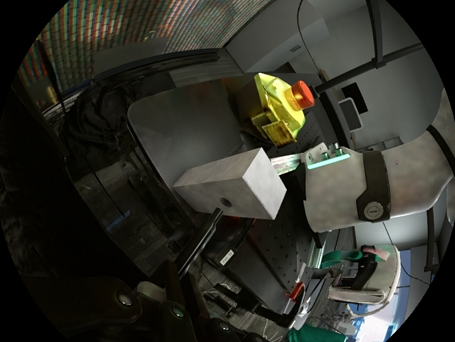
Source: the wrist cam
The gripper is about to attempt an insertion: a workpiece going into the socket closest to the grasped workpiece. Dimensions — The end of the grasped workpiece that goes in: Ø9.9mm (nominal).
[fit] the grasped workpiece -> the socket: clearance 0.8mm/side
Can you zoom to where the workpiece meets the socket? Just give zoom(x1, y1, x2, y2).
zoom(160, 180, 260, 280)
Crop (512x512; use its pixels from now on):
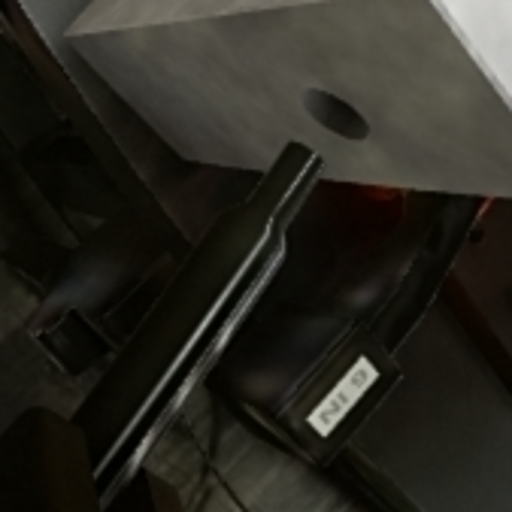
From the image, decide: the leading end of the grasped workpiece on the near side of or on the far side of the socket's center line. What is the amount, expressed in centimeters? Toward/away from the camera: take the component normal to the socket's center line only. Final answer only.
near side, 0.86 cm
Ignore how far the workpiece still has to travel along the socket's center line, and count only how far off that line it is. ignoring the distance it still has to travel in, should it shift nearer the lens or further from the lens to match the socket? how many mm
further from the lens, 8.6 mm
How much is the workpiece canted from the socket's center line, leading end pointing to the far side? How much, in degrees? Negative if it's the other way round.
0
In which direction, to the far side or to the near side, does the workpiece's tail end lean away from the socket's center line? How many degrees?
0°
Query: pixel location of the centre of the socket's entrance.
(335, 115)
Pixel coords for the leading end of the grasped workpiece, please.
(306, 155)
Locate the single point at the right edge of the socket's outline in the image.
(368, 137)
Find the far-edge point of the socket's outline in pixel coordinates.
(326, 128)
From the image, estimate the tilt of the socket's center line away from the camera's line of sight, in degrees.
66°
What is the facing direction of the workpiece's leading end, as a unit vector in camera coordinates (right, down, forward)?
[0.50, -0.67, 0.55]
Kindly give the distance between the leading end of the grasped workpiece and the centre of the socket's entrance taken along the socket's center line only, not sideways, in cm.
1.09 cm
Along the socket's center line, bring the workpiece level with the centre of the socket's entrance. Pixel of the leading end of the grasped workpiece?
(348, 93)
